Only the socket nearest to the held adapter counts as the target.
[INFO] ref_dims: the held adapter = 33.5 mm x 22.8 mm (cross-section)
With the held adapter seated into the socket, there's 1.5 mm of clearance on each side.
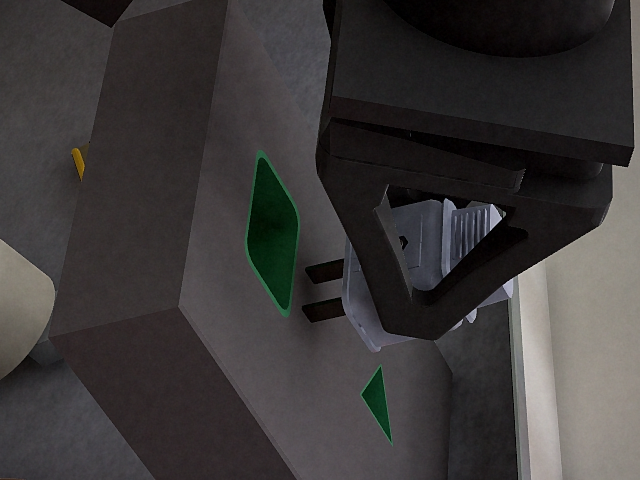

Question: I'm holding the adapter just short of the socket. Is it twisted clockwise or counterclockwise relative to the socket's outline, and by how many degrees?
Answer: Counterclockwise, 3.3 degrees.
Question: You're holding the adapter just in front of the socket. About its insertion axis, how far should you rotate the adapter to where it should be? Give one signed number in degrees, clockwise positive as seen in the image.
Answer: +3.3°
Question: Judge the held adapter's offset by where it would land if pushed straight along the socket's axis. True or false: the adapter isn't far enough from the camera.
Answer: False
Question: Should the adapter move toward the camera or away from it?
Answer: toward
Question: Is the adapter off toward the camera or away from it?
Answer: away
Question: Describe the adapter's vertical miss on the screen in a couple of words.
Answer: Too far down
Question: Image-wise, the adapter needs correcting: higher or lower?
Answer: Higher
